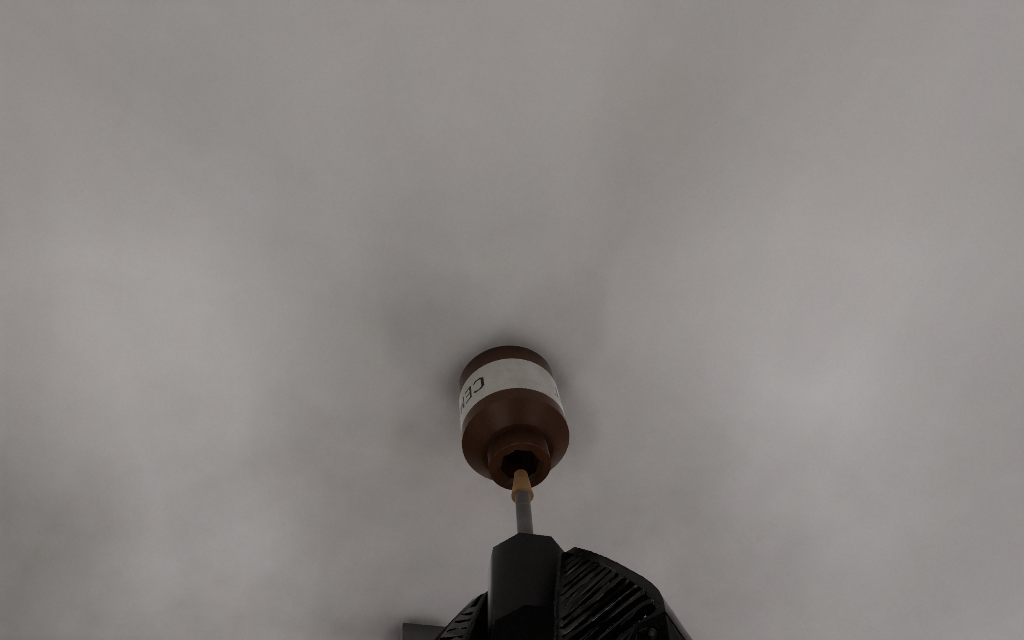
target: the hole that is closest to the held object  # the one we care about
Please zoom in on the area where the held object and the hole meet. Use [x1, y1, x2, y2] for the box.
[460, 420, 580, 540]
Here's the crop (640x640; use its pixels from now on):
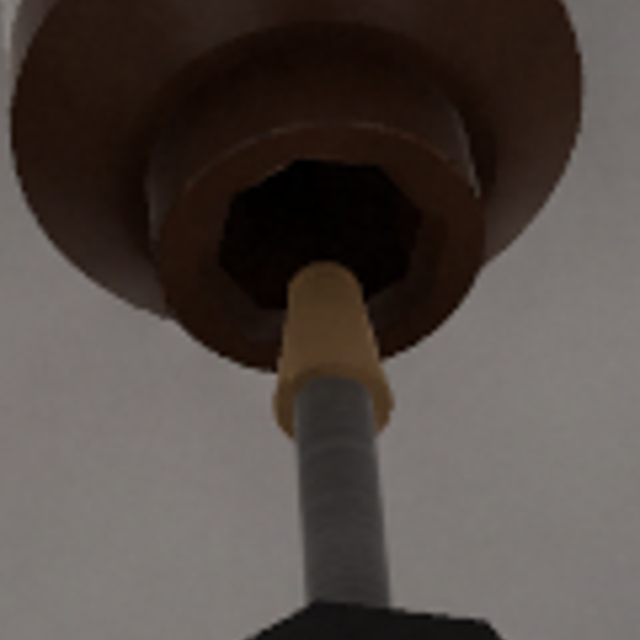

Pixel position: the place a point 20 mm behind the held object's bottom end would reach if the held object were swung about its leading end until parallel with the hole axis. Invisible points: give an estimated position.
[360, 502]

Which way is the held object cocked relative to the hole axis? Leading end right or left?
Right

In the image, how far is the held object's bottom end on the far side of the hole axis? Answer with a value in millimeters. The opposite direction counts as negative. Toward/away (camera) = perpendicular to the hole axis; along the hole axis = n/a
-0.4

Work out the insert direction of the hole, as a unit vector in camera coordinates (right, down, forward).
[-0.10, -0.49, 0.87]

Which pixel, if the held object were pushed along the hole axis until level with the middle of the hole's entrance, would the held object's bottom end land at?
[318, 249]

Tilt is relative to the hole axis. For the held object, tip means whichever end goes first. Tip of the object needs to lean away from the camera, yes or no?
No

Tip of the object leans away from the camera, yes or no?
Yes

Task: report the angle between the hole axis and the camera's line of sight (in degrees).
42

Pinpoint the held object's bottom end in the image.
[322, 276]

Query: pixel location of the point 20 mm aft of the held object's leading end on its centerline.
[338, 478]

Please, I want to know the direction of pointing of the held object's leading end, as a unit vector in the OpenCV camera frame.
[-0.04, -0.40, 0.91]

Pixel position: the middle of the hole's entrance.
[322, 253]

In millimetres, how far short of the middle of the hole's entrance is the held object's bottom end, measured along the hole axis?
2.6 mm
